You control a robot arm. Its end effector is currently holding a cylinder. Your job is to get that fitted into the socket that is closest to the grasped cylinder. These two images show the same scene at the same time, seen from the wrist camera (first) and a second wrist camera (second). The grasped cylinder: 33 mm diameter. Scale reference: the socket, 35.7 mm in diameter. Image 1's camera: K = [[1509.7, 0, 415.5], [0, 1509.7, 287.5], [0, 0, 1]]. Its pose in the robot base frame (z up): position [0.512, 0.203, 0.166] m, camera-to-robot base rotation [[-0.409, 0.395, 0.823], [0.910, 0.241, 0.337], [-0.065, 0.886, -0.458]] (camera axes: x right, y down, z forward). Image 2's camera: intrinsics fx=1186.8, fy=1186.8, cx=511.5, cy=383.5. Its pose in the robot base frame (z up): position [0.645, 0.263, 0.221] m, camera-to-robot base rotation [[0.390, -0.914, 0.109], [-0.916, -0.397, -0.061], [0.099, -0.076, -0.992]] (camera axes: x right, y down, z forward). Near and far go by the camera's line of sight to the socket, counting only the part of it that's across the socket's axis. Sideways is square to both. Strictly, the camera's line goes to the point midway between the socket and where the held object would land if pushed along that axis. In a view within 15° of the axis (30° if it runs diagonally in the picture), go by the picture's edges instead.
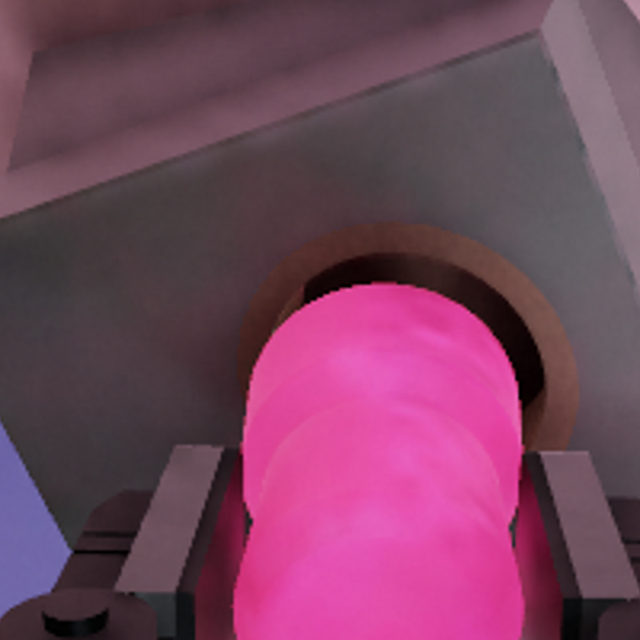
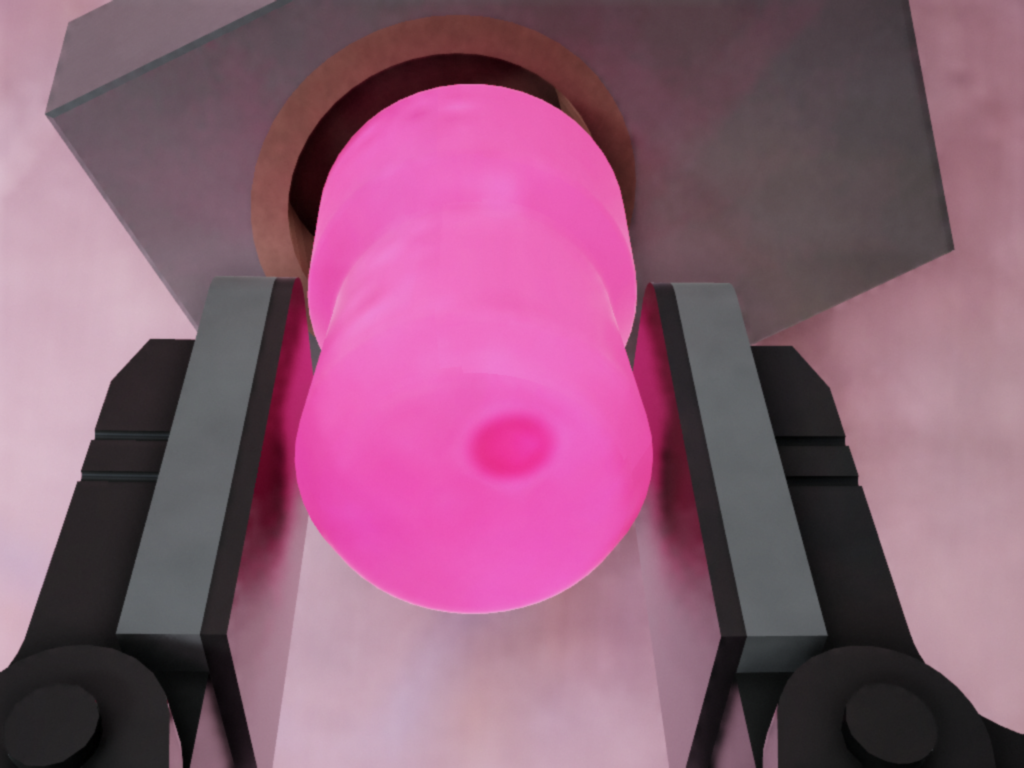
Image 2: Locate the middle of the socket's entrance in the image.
[449, 210]
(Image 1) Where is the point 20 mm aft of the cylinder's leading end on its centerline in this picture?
[381, 485]
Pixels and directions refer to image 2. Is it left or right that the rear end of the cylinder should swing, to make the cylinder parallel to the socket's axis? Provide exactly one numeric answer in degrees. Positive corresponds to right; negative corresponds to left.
+10
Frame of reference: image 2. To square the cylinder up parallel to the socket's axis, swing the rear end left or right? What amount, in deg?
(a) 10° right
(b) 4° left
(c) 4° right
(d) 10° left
a
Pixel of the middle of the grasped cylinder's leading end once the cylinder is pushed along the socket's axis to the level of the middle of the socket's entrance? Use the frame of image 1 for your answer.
[390, 383]
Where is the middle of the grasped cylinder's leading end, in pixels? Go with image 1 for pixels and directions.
[384, 398]
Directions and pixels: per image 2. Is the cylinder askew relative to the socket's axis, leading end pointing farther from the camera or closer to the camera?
farther
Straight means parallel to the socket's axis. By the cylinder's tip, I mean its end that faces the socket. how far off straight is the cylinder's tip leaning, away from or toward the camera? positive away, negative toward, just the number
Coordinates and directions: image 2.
+4°
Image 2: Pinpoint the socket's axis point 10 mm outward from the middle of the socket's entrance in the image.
[466, 250]
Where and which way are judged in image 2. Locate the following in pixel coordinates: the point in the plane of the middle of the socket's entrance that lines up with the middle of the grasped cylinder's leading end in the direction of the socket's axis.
[465, 207]
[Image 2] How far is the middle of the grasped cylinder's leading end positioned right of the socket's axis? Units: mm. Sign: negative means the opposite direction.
+1.7
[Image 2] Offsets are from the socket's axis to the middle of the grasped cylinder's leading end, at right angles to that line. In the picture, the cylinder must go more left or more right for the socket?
More left
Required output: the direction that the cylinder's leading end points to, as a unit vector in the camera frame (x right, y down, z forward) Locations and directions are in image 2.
[-0.03, -0.56, 0.83]
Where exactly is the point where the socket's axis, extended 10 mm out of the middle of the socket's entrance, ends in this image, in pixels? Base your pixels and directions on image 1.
[388, 421]
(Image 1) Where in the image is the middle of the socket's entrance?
[404, 383]
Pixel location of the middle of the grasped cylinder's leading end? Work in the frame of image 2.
[472, 223]
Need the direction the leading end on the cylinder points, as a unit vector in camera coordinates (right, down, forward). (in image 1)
[-0.01, -0.42, 0.91]
